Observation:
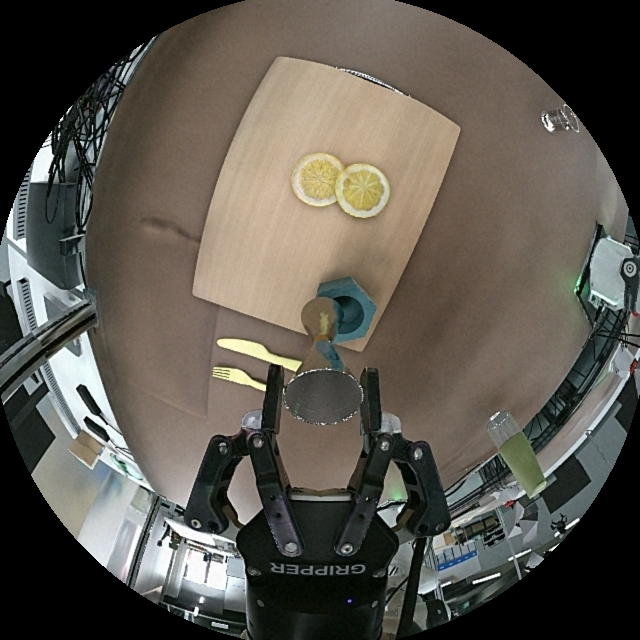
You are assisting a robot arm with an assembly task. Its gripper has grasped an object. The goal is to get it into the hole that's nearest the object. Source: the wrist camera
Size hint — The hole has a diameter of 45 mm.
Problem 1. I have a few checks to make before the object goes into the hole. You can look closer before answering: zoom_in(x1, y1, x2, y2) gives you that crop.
zoom_in(260, 240, 420, 400)
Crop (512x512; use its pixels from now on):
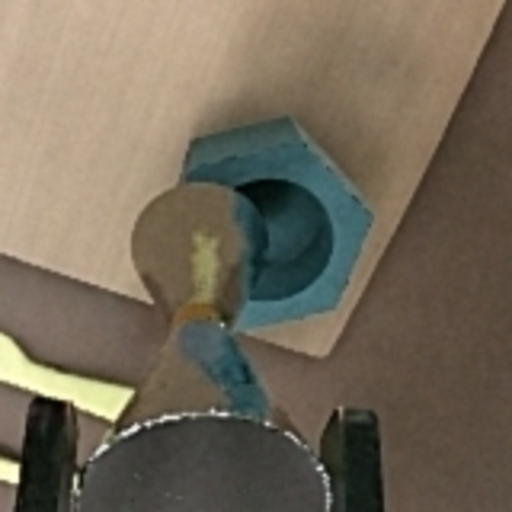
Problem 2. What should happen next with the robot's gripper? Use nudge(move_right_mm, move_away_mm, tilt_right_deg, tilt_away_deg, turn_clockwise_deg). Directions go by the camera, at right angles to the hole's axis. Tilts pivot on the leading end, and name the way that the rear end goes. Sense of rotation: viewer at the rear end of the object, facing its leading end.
nudge(22.1, 5.4, 0, 0, 0)
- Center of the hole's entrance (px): (267,242)
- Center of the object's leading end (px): (199,247)
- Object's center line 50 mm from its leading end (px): (201,329)
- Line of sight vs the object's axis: 24.7 deg
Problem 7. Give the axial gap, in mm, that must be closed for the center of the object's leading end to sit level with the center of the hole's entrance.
Can't tell exactly from this far: about 0 to 24 mm. A closer look would settle it.
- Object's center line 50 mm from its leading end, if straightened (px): (202,329)
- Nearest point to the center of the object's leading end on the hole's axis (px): (270,253)
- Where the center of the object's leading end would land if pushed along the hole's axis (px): (199,236)
